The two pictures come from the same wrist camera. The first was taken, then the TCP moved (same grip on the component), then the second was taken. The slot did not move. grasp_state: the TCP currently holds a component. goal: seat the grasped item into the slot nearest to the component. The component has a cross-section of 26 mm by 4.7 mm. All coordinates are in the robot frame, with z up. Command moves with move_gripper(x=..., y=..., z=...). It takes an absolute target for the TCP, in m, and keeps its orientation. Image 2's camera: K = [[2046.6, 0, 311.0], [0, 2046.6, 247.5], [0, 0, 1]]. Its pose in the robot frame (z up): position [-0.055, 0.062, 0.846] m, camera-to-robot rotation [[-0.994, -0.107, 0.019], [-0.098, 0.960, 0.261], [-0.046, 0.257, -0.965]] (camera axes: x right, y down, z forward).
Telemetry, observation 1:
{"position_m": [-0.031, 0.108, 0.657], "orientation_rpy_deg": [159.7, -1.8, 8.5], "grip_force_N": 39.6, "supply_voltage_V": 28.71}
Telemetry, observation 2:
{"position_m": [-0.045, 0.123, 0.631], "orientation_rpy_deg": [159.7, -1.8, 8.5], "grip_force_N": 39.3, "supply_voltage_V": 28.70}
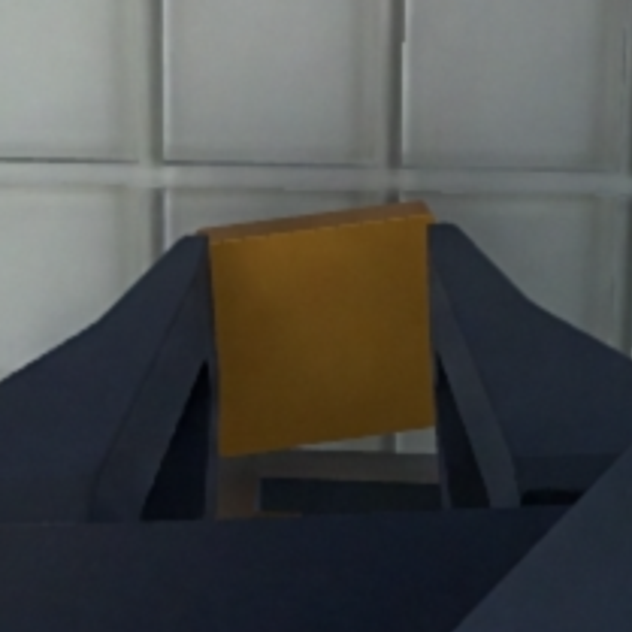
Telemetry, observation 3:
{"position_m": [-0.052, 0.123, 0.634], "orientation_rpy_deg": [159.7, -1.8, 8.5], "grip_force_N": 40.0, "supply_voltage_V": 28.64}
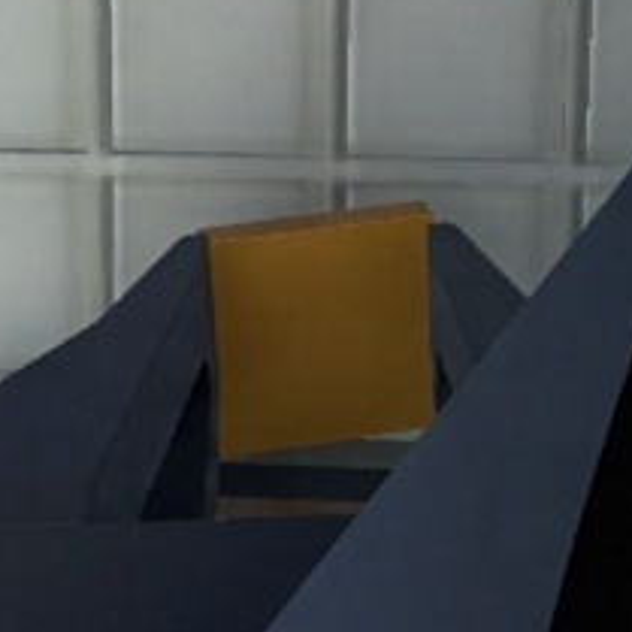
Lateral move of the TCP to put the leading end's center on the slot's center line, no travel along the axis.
move_gripper(x=-0.052, y=0.125, z=0.641)

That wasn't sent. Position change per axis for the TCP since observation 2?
[-0.007, 0.000, 0.003]

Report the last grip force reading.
40.0 N

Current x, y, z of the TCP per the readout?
[-0.052, 0.123, 0.634]
